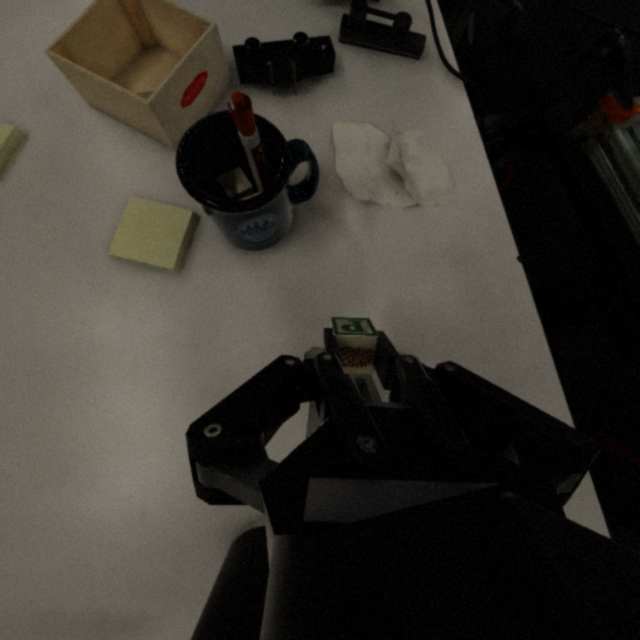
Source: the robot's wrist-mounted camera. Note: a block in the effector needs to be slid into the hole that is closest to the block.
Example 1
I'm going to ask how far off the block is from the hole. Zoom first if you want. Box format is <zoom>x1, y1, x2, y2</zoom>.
<zoom>290, 290, 410, 410</zoom>
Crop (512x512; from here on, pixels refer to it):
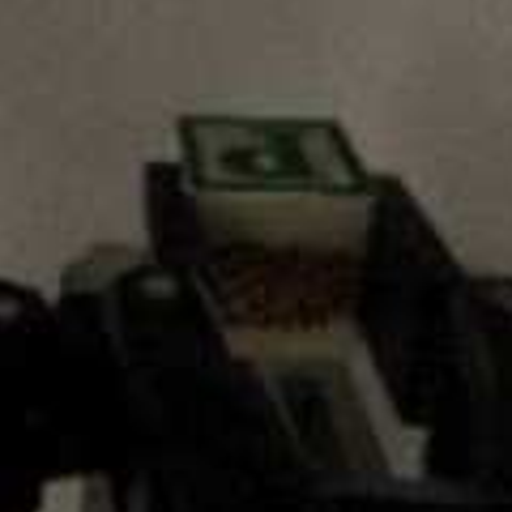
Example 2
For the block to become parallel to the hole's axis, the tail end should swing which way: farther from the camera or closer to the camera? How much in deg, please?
6 deg farther
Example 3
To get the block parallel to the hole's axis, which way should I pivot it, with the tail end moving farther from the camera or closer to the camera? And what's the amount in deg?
6 deg farther
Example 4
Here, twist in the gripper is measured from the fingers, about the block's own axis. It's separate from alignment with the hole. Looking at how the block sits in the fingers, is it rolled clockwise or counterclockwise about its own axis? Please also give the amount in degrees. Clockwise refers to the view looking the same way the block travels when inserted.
0 deg
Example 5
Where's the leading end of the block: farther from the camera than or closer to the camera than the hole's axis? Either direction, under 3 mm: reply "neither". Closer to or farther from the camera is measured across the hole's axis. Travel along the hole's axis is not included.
neither
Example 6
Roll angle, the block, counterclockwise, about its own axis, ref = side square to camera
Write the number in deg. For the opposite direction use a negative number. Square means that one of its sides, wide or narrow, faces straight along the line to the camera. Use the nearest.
11
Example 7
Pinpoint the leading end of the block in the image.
(252, 309)
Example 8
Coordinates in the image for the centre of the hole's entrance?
(240, 419)
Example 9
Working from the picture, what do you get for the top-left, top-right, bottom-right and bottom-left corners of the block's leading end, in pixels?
(160, 263), (321, 267), (357, 363), (171, 358)
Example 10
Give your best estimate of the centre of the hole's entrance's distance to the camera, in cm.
19.7 cm
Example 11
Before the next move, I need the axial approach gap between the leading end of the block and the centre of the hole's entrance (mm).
21
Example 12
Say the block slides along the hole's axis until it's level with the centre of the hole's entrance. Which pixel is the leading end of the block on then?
(237, 416)
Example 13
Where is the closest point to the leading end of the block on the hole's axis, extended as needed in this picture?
(254, 312)
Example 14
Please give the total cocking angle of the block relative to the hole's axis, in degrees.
6
